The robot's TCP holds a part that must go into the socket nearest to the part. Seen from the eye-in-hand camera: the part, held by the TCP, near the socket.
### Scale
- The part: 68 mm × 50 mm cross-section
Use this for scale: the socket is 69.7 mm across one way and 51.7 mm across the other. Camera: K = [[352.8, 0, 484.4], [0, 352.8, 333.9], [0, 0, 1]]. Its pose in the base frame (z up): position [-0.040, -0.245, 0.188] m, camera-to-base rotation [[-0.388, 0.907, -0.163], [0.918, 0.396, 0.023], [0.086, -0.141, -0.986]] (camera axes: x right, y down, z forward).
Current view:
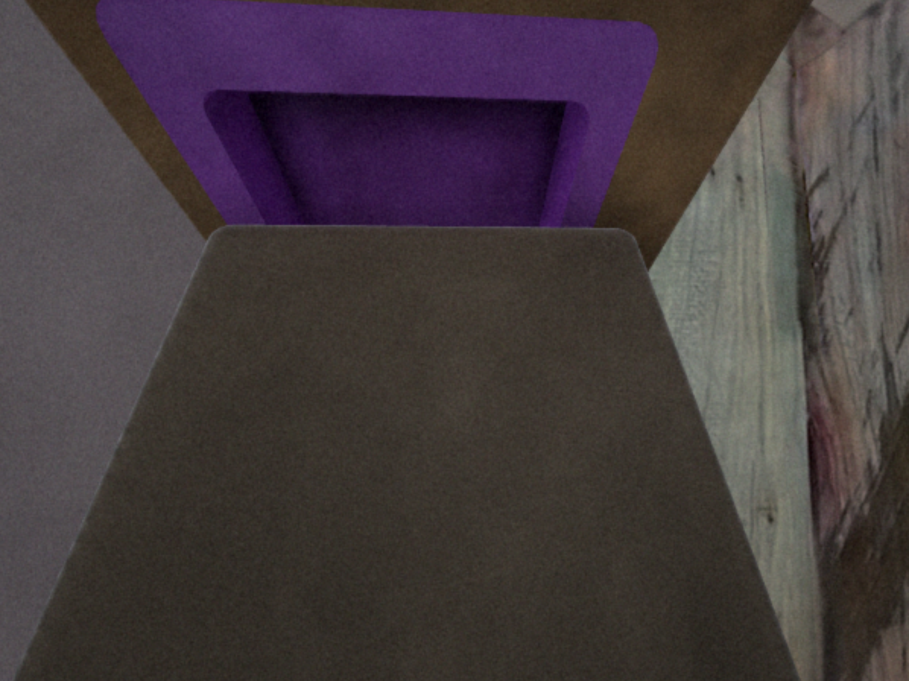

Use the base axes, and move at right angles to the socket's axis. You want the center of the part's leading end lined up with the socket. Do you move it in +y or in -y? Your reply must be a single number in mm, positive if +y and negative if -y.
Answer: -4.0

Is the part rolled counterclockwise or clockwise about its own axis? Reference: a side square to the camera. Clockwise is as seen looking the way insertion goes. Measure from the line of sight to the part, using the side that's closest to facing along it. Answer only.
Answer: Counterclockwise

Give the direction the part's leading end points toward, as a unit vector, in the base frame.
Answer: [-0.84, -0.39, -0.37]

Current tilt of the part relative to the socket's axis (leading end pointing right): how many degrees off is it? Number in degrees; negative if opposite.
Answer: 0

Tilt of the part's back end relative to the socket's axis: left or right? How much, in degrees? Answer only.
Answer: 0°

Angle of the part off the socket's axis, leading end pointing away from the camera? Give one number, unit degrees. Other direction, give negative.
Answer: -5

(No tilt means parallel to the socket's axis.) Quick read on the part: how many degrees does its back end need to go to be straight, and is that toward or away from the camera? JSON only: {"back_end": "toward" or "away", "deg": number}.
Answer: {"back_end": "toward", "deg": 5}

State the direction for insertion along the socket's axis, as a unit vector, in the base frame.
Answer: [-0.81, -0.38, -0.45]

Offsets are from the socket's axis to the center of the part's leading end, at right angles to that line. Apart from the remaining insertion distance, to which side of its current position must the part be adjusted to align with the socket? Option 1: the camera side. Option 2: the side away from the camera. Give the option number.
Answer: 1

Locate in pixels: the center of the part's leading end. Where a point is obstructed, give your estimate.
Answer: x=443, y=349

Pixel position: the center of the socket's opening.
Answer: x=425, y=281

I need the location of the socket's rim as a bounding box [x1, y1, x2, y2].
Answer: [191, 88, 595, 367]

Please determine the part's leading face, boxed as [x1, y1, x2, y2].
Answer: [210, 215, 634, 408]

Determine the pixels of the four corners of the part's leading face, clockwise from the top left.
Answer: x=210, y=215, x=634, y=220, x=532, y=401, x=357, y=408

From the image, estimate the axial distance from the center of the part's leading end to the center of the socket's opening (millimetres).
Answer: 14.5 mm

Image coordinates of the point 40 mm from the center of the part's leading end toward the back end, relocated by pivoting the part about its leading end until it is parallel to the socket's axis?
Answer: x=443, y=600

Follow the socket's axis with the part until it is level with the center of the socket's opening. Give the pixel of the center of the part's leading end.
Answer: x=442, y=295
